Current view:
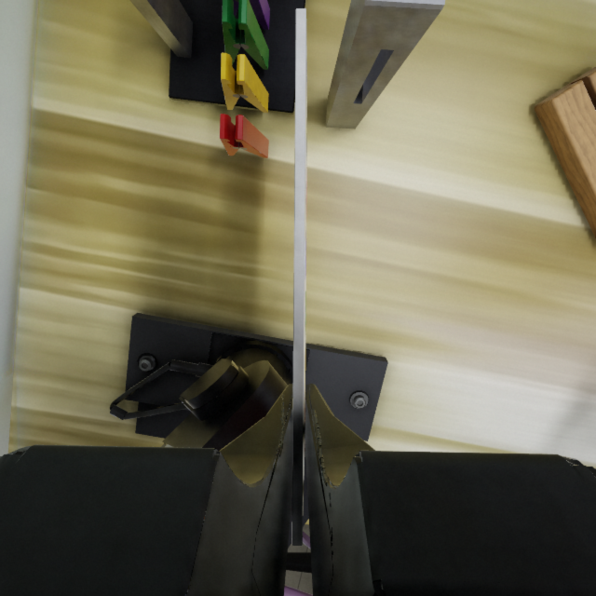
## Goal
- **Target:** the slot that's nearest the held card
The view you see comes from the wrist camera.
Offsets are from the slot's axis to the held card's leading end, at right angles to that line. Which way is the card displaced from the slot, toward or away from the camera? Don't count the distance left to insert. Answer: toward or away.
toward
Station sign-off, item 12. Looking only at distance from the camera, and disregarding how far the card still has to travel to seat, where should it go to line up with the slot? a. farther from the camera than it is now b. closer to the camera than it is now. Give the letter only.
a
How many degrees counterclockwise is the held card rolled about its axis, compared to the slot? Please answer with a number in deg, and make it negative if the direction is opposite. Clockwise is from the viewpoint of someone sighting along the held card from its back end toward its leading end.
+1
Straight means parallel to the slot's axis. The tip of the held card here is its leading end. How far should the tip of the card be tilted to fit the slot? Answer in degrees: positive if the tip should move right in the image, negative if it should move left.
+4°
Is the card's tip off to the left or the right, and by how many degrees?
The left, 4°
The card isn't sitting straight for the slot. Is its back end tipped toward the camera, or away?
Toward
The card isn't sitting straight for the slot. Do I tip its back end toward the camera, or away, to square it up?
Away
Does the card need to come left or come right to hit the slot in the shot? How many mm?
Right, 27.3 mm
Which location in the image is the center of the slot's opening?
(369, 82)
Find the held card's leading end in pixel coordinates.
(303, 82)
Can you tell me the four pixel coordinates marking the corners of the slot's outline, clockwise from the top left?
(381, 49), (394, 50), (361, 104), (353, 103)
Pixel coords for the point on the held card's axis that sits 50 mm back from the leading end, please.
(302, 214)
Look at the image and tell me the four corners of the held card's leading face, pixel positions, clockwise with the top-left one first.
(295, 7), (306, 7), (307, 127), (301, 127)
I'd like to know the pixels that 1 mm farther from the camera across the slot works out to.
0.7
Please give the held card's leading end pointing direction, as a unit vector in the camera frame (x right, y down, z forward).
[0.01, -1.00, 0.00]
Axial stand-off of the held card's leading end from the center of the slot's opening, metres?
0.0107 m
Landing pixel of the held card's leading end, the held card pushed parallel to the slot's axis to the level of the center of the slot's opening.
(304, 51)
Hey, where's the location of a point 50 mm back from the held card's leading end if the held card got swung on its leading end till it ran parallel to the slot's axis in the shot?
(295, 216)
